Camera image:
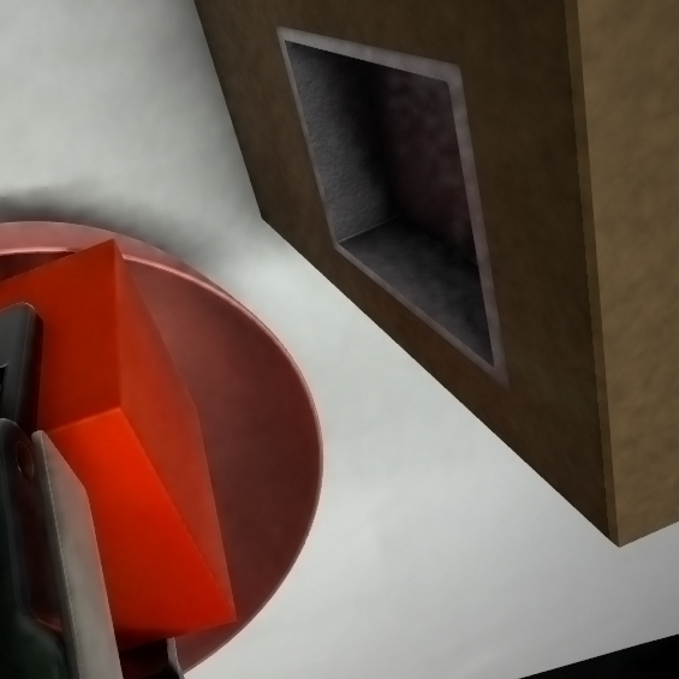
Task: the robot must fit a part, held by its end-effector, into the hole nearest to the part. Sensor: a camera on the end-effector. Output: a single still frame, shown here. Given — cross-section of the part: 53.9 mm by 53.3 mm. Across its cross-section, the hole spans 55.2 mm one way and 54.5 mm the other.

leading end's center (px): [169, 408]
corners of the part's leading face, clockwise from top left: [113, 237], [197, 408], [238, 621], [120, 407]
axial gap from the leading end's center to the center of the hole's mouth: 56 mm
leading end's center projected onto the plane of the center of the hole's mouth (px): [423, 297]
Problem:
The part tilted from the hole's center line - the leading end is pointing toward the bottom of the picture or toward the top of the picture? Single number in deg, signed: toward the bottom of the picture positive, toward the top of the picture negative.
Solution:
4.0
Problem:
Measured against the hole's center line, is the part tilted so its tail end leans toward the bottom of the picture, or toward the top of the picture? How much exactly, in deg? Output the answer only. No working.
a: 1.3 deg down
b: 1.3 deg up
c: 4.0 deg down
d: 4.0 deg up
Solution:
d
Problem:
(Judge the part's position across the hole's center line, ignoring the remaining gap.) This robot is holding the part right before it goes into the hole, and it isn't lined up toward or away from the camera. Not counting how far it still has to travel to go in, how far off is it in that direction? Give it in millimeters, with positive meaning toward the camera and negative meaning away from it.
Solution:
-7 mm
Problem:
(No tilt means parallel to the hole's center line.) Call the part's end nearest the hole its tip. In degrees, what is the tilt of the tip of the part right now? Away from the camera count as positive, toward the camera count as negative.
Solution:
-10.0°
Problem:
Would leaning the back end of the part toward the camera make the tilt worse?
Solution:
No
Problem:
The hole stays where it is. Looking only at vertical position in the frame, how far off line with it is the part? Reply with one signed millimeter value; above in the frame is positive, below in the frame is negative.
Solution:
-24 mm
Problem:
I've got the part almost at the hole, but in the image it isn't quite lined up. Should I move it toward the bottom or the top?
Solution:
top
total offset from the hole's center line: 25 mm
